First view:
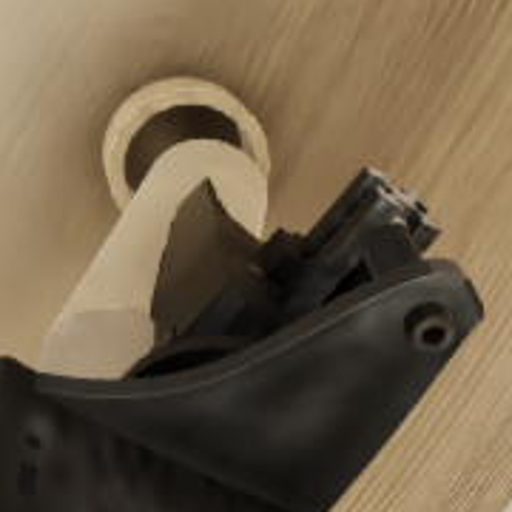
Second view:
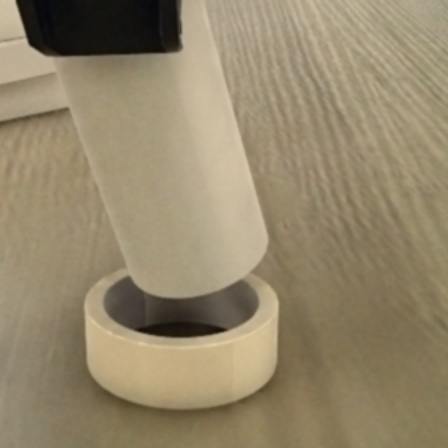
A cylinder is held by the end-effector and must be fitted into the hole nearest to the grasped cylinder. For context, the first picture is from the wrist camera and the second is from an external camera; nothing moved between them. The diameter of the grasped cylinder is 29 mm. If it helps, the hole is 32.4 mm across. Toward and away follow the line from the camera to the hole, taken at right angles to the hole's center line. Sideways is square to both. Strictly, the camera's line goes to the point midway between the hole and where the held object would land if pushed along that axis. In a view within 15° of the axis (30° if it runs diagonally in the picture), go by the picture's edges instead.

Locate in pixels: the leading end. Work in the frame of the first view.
[206, 195]
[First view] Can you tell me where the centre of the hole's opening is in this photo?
[190, 167]
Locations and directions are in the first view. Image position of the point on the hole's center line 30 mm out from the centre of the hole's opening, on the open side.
[212, 206]
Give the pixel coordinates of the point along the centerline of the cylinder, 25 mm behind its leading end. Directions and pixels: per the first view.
[191, 234]
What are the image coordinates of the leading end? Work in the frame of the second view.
[198, 253]
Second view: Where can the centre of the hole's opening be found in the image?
[180, 299]
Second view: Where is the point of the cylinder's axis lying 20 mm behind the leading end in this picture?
[172, 173]
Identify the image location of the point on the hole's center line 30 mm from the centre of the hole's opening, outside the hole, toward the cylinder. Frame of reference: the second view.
[179, 165]
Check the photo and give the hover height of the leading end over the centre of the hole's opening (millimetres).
11.6
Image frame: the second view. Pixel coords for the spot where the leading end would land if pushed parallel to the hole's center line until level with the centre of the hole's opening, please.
[198, 303]
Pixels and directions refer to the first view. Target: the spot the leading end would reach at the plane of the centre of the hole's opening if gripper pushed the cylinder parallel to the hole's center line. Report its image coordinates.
[197, 181]
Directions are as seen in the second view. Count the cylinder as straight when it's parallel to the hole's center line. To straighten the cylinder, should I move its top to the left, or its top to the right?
Top to the right
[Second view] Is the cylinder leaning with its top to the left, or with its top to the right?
Top to the left
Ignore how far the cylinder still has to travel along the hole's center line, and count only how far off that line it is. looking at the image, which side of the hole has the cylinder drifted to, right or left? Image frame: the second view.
right
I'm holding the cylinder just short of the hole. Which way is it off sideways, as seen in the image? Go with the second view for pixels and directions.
Right.
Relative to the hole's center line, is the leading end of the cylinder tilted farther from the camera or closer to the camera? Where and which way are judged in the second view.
farther
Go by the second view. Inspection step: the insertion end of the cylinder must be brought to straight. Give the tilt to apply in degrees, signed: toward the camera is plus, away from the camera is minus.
11°
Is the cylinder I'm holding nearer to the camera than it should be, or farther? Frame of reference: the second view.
It's nearer than it should be.
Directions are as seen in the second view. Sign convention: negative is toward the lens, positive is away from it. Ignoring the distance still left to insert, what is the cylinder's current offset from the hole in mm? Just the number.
-2.2
